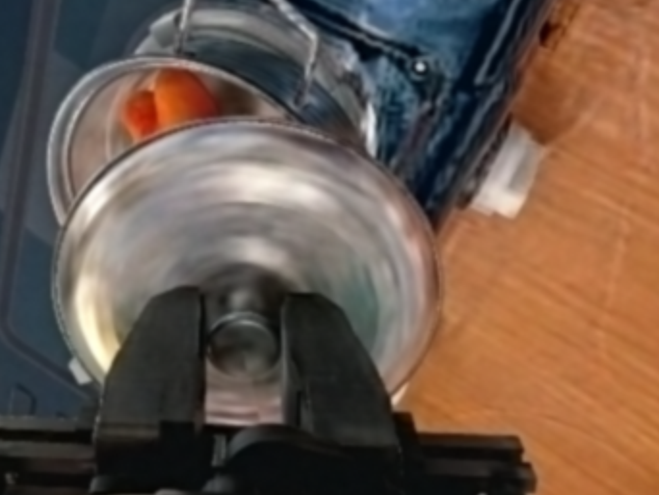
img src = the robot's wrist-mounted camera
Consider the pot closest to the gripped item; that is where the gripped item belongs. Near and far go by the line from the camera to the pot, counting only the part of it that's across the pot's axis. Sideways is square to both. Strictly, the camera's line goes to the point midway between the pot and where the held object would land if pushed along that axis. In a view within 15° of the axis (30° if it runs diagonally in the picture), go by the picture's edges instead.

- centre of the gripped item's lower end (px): (244,291)
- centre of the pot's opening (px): (192,221)
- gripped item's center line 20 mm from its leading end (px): (243,341)
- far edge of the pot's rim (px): (127,309)
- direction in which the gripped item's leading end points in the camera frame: [0.08, -0.37, 0.92]
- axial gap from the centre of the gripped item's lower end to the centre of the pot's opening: 21.2 mm
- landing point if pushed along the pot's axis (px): (277,243)
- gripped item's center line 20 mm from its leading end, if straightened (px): (206,342)

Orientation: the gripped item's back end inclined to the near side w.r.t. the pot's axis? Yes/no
yes

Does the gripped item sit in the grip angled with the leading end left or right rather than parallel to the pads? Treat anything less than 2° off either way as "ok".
ok

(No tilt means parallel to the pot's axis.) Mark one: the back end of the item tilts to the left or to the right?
right

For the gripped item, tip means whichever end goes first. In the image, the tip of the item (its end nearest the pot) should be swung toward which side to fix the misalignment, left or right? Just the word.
right

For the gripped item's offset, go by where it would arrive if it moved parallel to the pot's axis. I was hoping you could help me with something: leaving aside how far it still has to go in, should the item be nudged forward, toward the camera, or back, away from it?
back

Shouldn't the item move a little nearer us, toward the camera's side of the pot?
No
